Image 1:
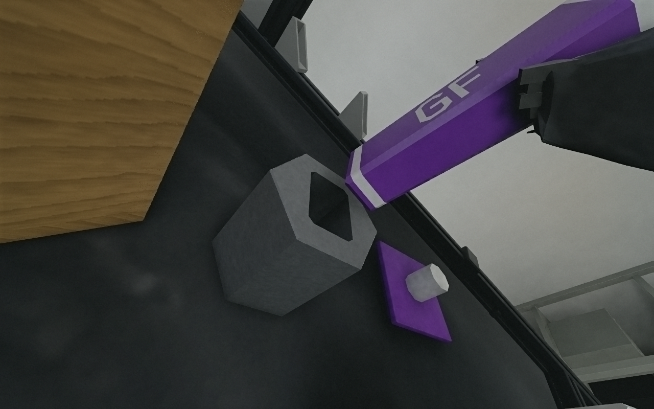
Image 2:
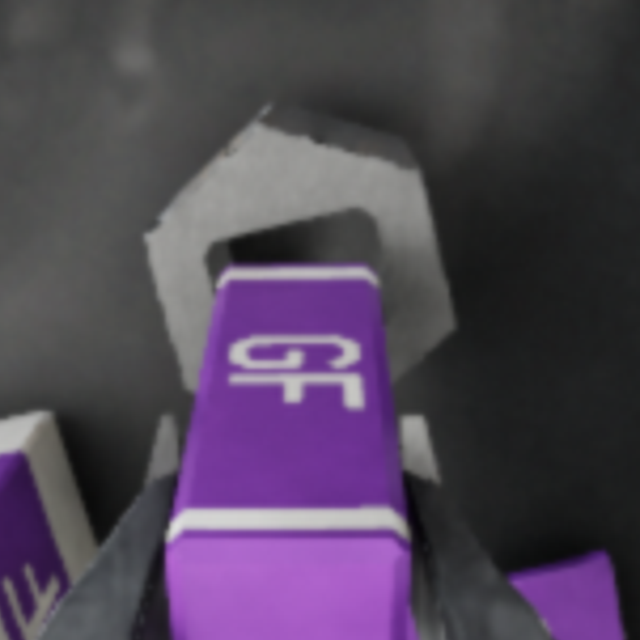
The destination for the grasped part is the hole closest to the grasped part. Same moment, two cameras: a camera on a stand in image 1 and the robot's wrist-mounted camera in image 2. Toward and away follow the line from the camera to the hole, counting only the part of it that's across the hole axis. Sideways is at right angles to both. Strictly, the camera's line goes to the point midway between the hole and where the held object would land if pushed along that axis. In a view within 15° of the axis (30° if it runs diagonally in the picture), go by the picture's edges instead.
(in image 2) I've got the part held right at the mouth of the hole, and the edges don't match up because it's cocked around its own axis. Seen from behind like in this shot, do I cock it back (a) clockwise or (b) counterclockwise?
b
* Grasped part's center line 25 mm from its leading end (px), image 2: [296, 396]
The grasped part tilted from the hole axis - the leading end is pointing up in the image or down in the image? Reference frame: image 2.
Up
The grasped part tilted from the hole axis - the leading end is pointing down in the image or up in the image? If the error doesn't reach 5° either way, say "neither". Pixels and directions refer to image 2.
Up
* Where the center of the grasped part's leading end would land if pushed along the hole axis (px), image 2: [301, 285]
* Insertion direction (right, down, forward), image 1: [-0.64, 0.56, 0.53]
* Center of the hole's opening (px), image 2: [300, 283]
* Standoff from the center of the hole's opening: 12.5 mm
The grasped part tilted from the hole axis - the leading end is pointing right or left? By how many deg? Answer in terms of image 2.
0.6° left
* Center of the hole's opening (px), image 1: [331, 204]
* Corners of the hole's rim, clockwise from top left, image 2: [200, 244], [371, 202], [400, 322], [232, 361]
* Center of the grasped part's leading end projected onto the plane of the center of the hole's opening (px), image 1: [331, 204]
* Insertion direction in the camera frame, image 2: [0.03, -0.20, 0.98]
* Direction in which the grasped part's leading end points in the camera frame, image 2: [0.02, -0.36, 0.93]
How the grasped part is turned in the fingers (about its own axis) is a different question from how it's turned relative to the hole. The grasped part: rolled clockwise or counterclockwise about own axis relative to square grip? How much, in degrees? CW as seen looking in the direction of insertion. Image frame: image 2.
1.0° clockwise
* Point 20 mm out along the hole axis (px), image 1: [375, 165]
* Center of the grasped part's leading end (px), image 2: [299, 307]
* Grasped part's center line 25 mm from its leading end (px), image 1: [435, 133]
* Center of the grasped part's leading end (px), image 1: [357, 182]
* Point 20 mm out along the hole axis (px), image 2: [296, 319]
